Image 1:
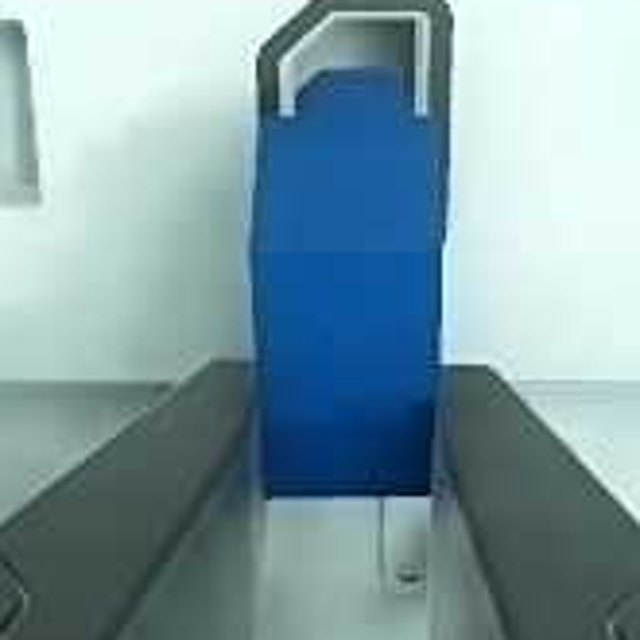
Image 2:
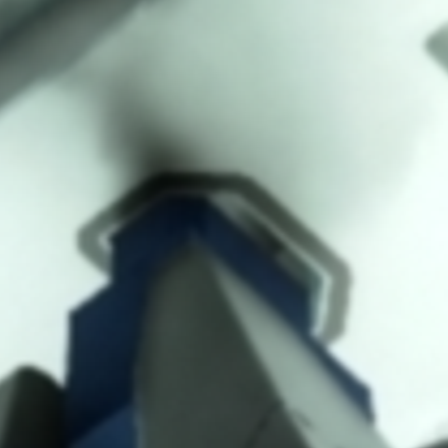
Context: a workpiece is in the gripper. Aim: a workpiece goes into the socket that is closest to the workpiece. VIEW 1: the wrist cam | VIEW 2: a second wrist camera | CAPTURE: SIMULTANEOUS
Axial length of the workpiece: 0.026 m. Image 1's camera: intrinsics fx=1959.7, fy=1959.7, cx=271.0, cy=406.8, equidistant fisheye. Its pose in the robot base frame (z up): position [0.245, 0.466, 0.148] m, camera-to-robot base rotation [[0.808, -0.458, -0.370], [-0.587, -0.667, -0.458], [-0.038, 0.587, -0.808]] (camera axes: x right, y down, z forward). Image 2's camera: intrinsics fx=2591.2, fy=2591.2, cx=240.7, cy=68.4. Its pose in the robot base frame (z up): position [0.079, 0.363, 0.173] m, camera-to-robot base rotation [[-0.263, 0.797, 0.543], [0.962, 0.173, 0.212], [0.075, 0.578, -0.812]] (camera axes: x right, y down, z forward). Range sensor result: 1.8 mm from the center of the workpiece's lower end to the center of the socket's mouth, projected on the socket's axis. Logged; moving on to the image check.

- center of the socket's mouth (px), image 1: x=354, y=129
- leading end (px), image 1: x=349, y=161
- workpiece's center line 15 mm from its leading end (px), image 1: x=349, y=279
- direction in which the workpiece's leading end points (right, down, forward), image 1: [0.03, -0.65, 0.76]
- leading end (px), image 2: x=219, y=271
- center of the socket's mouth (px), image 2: x=229, y=272
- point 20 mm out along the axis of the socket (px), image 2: x=248, y=447
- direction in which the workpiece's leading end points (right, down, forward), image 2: [-0.02, -0.53, 0.85]
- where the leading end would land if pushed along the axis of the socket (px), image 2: x=217, y=257
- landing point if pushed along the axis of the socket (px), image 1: x=349, y=150
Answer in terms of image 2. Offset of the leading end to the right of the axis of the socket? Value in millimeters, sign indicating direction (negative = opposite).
-1
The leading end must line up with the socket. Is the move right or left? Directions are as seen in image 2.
right
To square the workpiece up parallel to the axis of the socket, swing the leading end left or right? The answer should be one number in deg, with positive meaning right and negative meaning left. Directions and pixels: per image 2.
-3
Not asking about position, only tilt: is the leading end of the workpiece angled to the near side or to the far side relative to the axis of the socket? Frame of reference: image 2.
far side
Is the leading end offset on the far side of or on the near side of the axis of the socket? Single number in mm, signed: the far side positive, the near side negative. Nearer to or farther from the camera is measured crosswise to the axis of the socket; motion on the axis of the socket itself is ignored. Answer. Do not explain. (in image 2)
-2
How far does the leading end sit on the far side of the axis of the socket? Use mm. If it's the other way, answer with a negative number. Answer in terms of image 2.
-2
